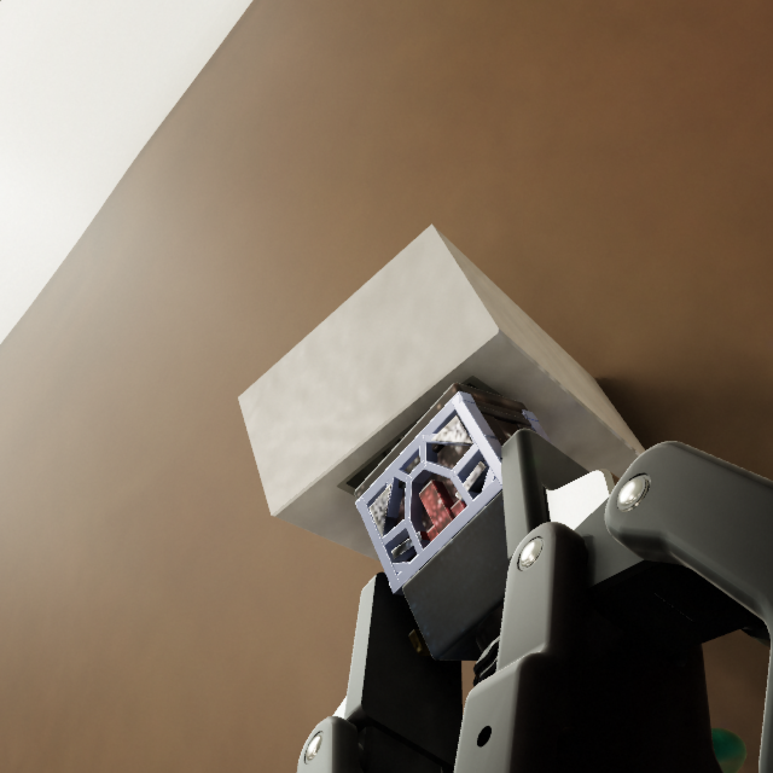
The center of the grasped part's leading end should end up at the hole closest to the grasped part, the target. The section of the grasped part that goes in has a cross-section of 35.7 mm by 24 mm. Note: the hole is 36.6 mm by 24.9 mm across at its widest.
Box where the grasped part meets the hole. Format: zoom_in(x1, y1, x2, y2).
zoom_in(140, 280, 570, 710)
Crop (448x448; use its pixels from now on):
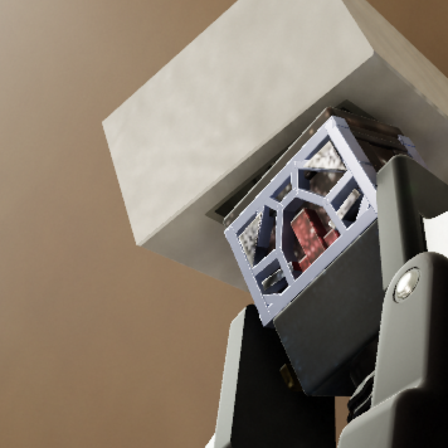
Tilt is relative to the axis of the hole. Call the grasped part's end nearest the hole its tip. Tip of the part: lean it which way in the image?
Right
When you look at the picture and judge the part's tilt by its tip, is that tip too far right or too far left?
The tip is too far left.
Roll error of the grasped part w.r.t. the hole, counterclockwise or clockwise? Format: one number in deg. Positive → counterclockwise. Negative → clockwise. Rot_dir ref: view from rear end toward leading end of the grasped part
11
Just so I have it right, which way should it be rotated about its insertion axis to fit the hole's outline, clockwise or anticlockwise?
Clockwise
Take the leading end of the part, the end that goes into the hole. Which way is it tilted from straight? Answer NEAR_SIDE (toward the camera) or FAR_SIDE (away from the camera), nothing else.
NEAR_SIDE
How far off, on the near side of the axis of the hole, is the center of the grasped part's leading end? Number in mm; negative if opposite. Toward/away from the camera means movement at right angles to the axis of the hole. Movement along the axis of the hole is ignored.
7.9
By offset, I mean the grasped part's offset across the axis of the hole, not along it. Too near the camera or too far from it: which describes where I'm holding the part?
Too near the camera.
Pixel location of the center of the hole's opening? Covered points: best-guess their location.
[311, 180]
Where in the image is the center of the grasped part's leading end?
[309, 173]
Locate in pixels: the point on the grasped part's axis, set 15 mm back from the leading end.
[341, 230]
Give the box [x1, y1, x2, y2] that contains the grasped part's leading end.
[218, 101, 399, 234]
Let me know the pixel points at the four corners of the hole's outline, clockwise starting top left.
[212, 211], [345, 103], [406, 150], [281, 246]
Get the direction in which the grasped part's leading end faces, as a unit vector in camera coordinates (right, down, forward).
[-0.38, -0.69, 0.61]
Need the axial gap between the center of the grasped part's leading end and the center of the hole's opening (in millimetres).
3.9
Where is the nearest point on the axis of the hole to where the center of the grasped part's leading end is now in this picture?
[318, 193]
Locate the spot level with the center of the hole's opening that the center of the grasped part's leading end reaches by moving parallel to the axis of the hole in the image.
[302, 159]
